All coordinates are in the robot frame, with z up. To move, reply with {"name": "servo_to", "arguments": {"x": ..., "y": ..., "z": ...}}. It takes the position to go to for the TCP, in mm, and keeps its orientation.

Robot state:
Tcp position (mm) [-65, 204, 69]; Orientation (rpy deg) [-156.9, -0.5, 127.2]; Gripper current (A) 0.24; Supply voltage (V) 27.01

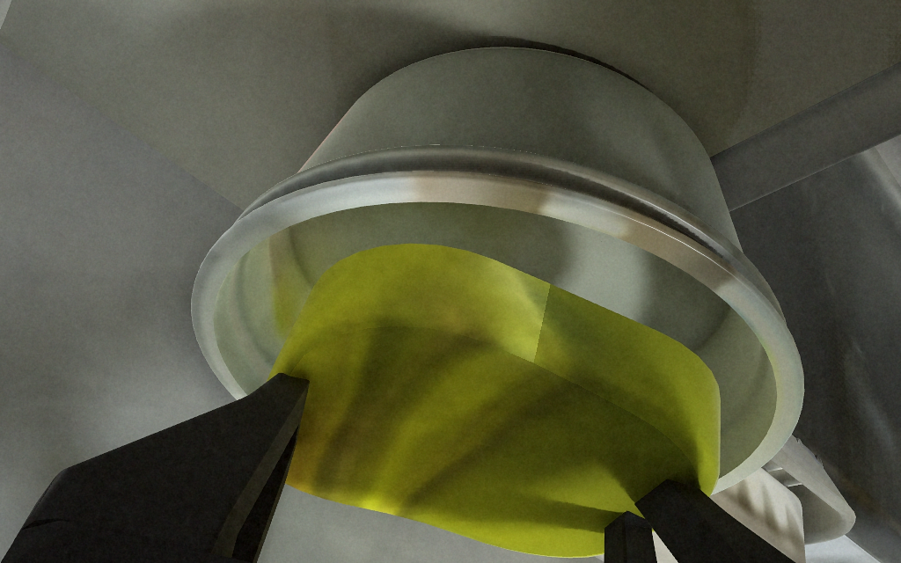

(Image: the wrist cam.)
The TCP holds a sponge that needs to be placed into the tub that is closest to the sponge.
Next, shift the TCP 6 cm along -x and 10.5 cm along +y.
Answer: {"name": "servo_to", "arguments": {"x": -125, "y": 309, "z": 69}}
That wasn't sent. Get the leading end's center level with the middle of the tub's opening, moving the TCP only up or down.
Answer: {"name": "servo_to", "arguments": {"x": -65, "y": 204, "z": 67}}
